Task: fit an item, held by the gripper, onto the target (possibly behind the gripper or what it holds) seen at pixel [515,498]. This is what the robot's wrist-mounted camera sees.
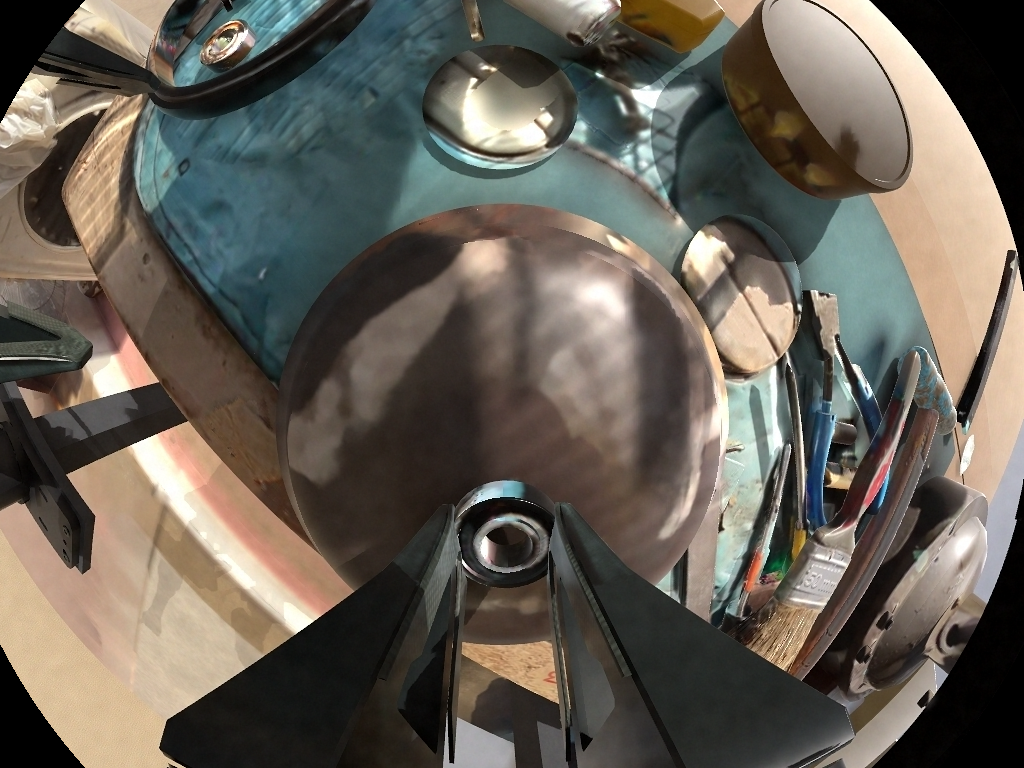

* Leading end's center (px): [506, 526]
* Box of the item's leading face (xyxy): [451, 479, 559, 567]
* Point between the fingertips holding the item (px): [502, 525]
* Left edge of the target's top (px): [391, 508]
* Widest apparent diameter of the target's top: 246 px
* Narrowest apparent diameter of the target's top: 221 px
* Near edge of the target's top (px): [502, 371]
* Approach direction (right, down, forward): [-0.05, -0.17, 0.98]
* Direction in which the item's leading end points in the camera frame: [-0.03, -0.23, 0.97]

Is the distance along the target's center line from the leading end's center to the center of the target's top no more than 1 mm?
No
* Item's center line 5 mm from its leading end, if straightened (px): [506, 536]
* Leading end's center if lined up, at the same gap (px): [519, 529]
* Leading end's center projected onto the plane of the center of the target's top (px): [503, 496]

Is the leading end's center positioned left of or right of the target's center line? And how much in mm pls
Left, 3 mm

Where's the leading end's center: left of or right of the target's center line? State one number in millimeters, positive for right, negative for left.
-3

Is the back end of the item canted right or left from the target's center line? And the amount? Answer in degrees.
Left, 1.5 degrees

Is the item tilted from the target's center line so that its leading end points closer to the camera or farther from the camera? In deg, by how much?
Closer, 3.5 degrees

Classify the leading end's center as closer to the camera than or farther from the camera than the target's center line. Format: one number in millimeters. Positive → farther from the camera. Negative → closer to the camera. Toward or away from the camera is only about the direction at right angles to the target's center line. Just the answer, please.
-1
